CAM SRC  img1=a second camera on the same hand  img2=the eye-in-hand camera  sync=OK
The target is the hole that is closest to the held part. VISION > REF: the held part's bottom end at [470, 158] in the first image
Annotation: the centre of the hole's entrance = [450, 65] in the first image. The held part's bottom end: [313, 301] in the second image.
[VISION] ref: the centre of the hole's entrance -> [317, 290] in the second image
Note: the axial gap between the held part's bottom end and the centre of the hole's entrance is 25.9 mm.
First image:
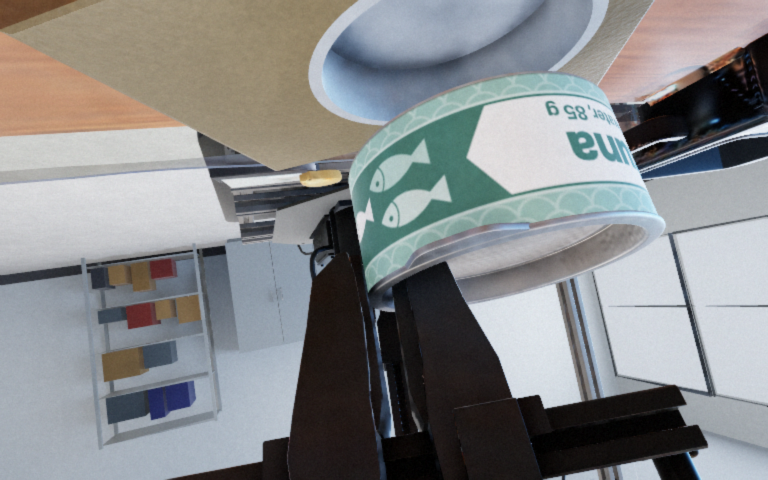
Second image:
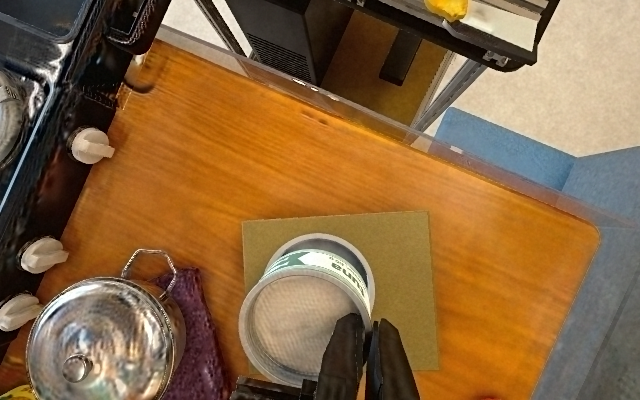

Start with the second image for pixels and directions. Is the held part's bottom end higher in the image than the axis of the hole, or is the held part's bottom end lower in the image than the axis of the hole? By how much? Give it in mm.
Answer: 0 mm
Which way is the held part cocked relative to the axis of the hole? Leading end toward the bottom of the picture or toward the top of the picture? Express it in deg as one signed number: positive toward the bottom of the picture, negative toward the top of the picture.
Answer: -12.7
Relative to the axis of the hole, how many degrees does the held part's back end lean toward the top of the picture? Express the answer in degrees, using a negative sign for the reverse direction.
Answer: -12.7
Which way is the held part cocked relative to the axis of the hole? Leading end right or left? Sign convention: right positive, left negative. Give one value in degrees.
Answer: +3.0
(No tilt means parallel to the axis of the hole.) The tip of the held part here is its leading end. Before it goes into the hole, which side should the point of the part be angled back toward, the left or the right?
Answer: It should be angled back toward the left.
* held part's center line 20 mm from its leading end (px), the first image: [492, 229]
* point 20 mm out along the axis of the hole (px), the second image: [314, 298]
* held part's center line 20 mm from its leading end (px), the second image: [307, 320]
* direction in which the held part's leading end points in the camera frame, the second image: [0.13, -0.18, 0.97]
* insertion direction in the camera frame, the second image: [0.08, 0.04, 1.00]
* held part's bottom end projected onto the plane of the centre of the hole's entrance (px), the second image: [317, 290]
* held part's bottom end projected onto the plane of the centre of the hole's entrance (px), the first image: [451, 65]
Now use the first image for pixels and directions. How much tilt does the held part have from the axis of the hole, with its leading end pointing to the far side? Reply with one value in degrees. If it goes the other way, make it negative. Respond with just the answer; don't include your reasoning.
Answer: +12.4
